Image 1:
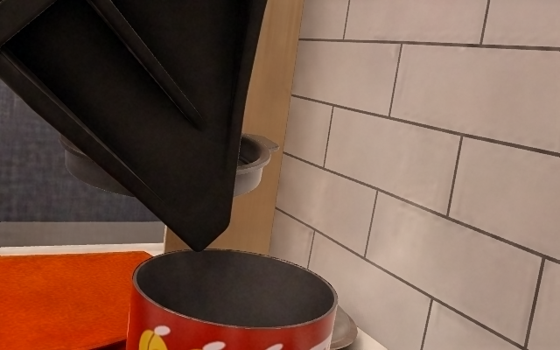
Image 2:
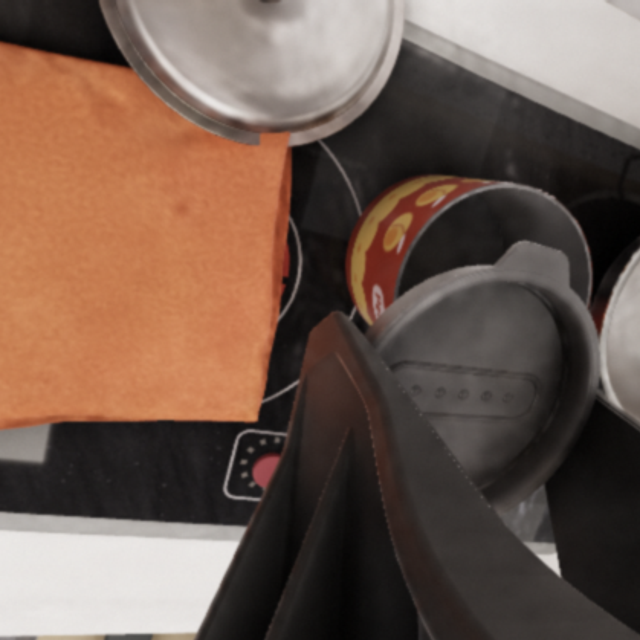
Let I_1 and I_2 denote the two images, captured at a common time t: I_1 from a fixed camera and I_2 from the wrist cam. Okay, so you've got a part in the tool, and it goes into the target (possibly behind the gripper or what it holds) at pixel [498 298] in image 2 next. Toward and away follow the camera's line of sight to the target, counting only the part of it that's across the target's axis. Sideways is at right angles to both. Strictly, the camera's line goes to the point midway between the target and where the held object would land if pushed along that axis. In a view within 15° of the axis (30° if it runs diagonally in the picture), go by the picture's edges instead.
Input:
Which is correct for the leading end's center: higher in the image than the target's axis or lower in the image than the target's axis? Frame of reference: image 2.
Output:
Lower
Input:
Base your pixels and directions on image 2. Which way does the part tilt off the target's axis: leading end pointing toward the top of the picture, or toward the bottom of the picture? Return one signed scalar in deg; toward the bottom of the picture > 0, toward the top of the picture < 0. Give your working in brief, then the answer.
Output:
Leading end at (460, 391)
10 mm back along its center line: (483, 412)
If it were straight, that would be at (480, 409)
The difference has a component of 1.1 px toward the bottom of the picture
At about 4.57 px/mm, that's 1.1 / 4.57 = 0.2 mm
Its tail end leans asin(0.2 / 10) = 1° that way, so its leading end points toward the top of the picture
=> -1
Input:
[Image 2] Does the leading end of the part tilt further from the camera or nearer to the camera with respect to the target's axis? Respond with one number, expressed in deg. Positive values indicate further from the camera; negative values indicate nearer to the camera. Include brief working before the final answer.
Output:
Leading end at (460, 391)
10 mm back along its center line: (483, 412)
If it were straight, that would be at (480, 409)
The difference has a component of 4.4 px further from the camera
At about 3.73 px/mm, that's 4.4 / 3.73 = 1.2 mm
Its tail end leans asin(1.2 / 10) = 7° that way, so its leading end points nearer to the camera
=> -7
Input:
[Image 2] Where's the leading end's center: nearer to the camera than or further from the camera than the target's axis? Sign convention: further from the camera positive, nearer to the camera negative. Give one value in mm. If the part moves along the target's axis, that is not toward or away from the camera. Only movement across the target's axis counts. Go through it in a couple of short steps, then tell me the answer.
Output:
Image 2: leading end at (460, 391), target at (498, 298)
Image 1: leading end at (166, 169), target at (237, 282)
Let g be the gap along the axis, d the offset away from image 2's camera, and s the offset downward in image 2
s ≈ 25.4 mm
In image 2 it looks 2.1 mm out along the axis: 0.54 g + 0.83 d - 0.12 s = 2.1
In image 1 it looks 32.7 mm out along the axis: 0.93 g - 0.35 d - 0.06 s = 32.7
Solving: g = 31.4 mm, d = -14.3 mm
=> -14.3
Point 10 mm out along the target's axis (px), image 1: (241, 252)
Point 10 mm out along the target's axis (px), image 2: (516, 307)
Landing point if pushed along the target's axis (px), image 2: (412, 348)
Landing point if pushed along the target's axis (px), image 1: (156, 261)
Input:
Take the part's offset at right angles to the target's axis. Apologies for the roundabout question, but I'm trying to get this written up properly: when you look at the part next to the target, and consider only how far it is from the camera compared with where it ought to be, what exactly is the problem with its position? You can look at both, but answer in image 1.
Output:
It's too far from the camera
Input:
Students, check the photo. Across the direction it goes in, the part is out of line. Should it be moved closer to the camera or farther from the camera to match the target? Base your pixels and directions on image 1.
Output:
Closer
